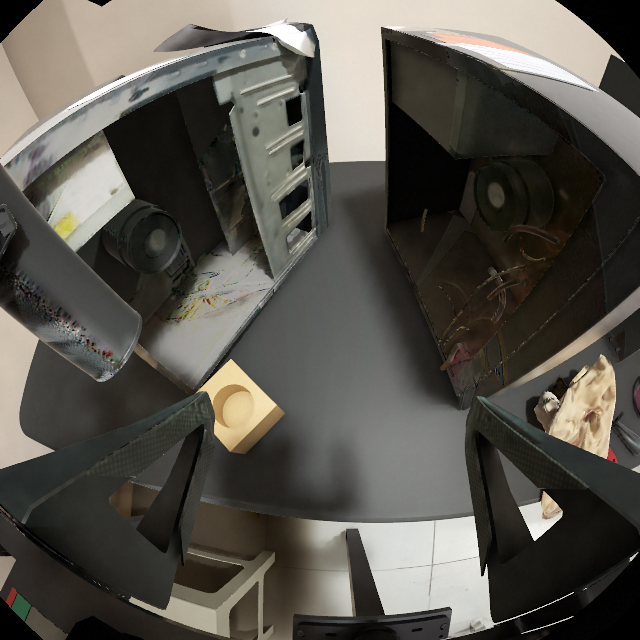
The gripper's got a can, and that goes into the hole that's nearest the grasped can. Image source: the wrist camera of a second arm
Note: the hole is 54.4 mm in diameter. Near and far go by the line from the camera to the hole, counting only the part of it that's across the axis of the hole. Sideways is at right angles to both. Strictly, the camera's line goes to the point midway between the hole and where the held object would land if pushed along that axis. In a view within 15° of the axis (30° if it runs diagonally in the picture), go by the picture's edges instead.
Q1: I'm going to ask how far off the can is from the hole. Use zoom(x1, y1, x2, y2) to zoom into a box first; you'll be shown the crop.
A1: zoom(0, 140, 350, 490)
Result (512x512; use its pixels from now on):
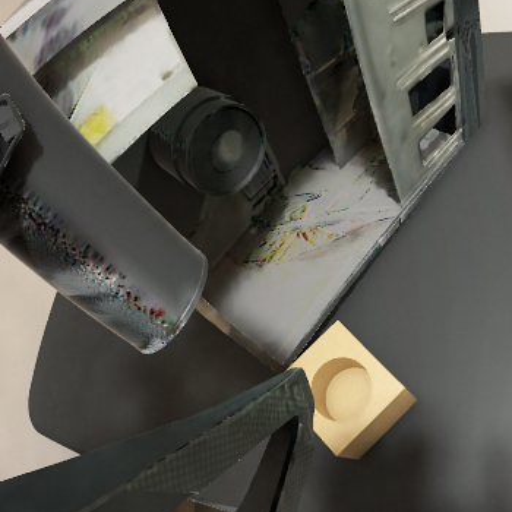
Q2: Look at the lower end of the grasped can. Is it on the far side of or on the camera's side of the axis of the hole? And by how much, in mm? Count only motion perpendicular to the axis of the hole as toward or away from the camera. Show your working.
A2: Leading end at [170, 301], hole at [340, 388]
Gap along the axis ≈ 191.1 mm
Pushed straight in, it lands at [321, 393]
Its miss has a component of 13.8 px away from the camera
Scale that way ≈ 1.12 px/mm
Offset = 13.8 / 1.12 = 12.3 mm
=> 12.3 mm to the far side
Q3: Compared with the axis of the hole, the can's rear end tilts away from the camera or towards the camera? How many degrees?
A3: 17 degrees away
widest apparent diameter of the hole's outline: 65 px
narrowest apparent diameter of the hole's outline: 60 px
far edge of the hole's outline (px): [314, 374]
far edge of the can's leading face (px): [153, 287]
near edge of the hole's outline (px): [368, 403]
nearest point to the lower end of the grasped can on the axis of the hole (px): [198, 291]
